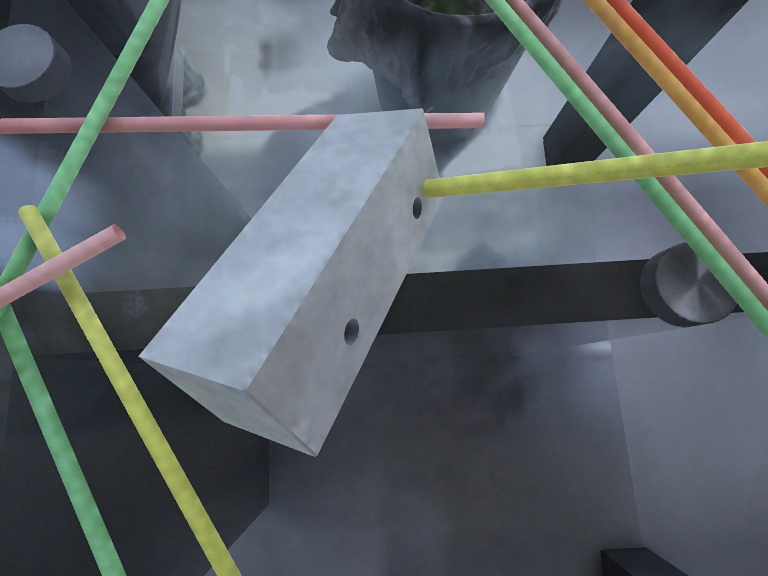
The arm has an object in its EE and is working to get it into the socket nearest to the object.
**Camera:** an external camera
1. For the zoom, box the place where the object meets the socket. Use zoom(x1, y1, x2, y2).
zoom(400, 120, 510, 230)
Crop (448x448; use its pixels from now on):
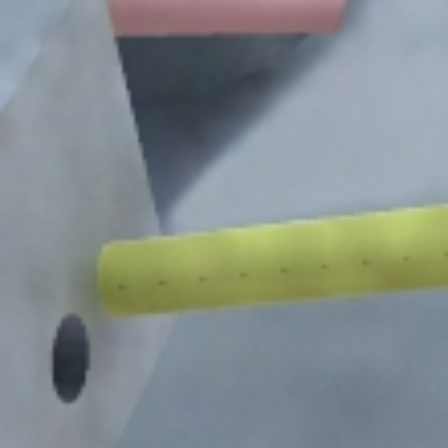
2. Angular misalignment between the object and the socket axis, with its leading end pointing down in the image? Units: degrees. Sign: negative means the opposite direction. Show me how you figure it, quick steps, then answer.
Leading end at (111, 281)
20 mm back along its center line: (357, 255)
If it were straight, that would be at (355, 285)
The difference has a component of 30.3 px up in the image
At about 13.6 px/mm, that's 30.3 / 13.6 = 2.2 mm
Its back end leans asin(2.2 / 20) = 6° that way, so its leading end points down in the image
Answer: 6
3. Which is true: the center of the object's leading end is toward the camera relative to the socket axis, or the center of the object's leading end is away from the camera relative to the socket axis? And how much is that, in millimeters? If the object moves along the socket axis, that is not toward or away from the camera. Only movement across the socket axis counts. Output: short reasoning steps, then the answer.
Leading end at (111, 281), socket at (70, 359)
Gap along the axis ≈ 1.9 mm
Pushed straight in, it lands at (89, 280)
Its miss has a component of 15.3 px away from the camera
Scale that way ≈ 5.06 px/mm
Offset = 15.3 / 5.06 = 3.0 mm
Answer: Away, 3.0 mm
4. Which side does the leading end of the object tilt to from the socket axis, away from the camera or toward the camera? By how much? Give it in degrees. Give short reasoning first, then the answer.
If it were straight, the object would be seen about 67° from end-on
It's seen about 69° from end-on
Its back end leans 69 - 67 = 2° away from the camera, so its leading end points toward the camera
Answer: Toward, 2°
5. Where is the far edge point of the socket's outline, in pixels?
(89, 358)
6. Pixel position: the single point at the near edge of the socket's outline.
(51, 359)
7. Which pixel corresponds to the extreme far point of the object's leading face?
(124, 282)
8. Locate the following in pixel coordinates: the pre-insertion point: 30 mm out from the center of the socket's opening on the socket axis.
(446, 374)
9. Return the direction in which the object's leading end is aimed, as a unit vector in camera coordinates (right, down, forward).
[-0.89, -0.01, 0.46]
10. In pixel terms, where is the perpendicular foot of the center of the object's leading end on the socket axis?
(92, 359)
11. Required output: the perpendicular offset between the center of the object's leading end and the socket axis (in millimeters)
7.0 mm
